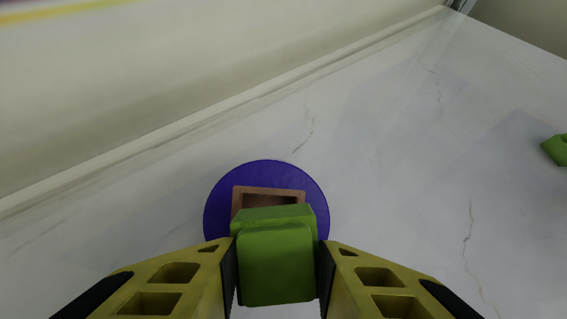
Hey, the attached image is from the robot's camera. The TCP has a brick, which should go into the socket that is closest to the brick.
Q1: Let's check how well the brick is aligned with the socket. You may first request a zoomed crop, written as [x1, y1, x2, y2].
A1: [200, 130, 350, 280]
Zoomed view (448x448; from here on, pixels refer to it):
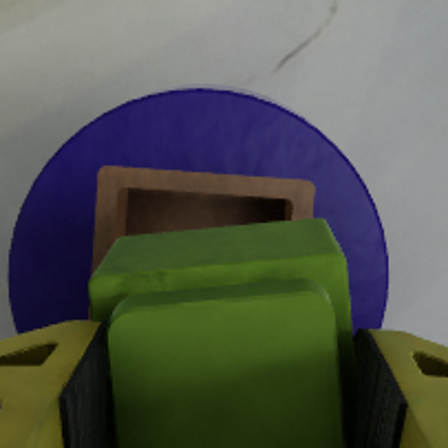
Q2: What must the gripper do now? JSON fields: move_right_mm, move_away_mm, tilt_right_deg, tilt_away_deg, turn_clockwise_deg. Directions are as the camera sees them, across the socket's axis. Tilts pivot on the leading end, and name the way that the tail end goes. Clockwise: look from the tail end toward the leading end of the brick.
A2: {"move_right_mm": -5.8, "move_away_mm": 2.2, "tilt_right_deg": 1, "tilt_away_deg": 0, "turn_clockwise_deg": 10}
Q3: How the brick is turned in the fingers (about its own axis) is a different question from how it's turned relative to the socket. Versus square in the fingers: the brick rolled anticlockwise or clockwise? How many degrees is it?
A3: 8 deg anticlockwise
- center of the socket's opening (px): (199, 279)
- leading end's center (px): (230, 330)
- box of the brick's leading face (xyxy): [114, 216, 344, 443]
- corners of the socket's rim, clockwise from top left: (117, 186), (293, 199), (279, 370), (106, 358)
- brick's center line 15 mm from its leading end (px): (229, 376)
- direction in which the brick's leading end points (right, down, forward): [-0.02, -0.05, 1.00]
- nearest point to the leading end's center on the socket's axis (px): (190, 342)
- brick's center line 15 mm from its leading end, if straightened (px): (230, 377)
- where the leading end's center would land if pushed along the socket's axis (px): (230, 270)
